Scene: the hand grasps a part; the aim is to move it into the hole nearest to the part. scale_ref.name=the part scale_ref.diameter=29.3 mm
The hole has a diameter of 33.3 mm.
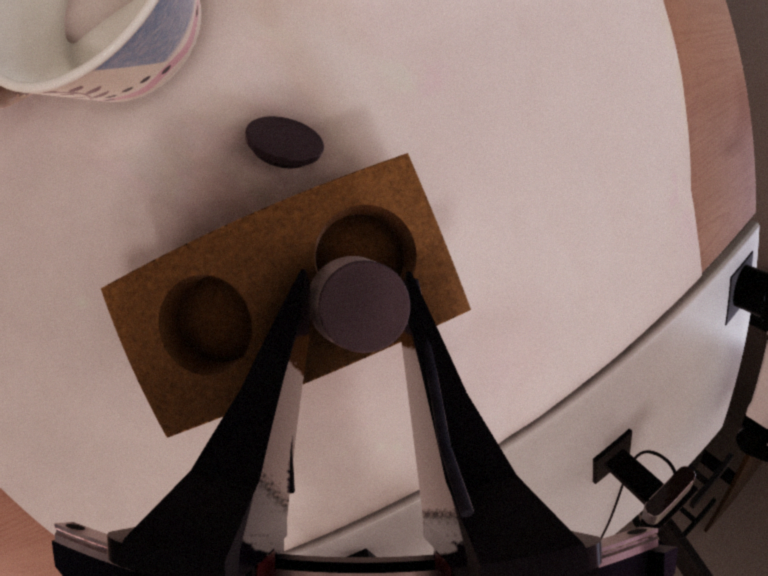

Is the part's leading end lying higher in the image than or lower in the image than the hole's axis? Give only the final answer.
lower
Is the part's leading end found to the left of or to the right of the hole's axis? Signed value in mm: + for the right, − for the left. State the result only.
-4.4
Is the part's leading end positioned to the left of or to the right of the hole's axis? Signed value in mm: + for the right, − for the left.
-4.4
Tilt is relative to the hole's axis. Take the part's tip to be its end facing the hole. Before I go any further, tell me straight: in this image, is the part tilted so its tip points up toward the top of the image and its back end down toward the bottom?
No
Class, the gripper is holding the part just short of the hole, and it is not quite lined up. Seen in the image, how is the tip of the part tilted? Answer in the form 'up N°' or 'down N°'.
down 2.1°
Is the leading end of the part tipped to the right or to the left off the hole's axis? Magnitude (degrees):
left, 0.3°
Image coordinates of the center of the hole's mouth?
(366, 255)
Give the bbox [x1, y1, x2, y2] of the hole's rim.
[314, 204, 416, 307]
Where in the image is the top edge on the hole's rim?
(366, 204)
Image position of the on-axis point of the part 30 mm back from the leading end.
(362, 306)
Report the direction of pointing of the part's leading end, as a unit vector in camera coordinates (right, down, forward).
[-0.16, 0.00, 0.99]
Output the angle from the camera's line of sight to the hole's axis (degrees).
6.9°
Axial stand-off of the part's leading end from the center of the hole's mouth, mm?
Hard to tell from nearly end-on: probably 0 to 5 mm. A look from the side would help.
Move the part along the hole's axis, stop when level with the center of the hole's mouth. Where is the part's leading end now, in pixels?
(352, 301)
